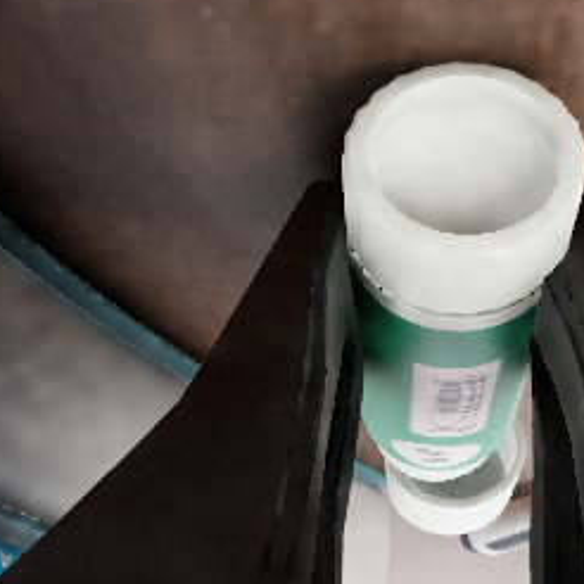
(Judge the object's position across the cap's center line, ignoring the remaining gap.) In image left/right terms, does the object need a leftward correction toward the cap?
No
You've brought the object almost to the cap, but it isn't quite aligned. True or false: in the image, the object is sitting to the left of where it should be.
True
